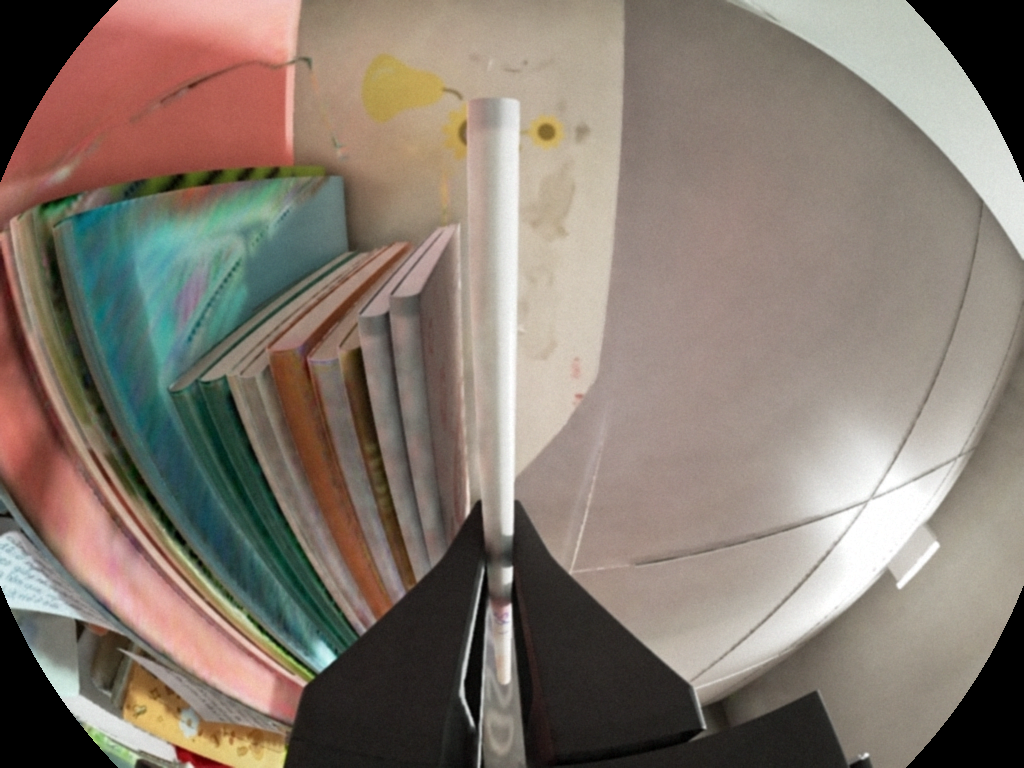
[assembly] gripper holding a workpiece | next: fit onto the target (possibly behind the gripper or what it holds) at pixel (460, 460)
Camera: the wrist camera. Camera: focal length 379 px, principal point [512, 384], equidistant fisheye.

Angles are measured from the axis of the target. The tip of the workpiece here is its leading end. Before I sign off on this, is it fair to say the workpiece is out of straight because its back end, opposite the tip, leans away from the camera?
No
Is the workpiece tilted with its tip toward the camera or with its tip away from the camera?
It's tilted 3° with its tip away from the camera.
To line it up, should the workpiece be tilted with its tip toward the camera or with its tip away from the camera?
Tilt it 3° with its tip toward the camera.
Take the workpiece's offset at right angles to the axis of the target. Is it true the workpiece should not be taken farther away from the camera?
No
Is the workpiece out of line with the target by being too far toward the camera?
Yes
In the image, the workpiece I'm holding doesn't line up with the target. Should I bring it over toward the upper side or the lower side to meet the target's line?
lower
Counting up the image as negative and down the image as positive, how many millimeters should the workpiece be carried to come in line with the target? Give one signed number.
+17.3 mm
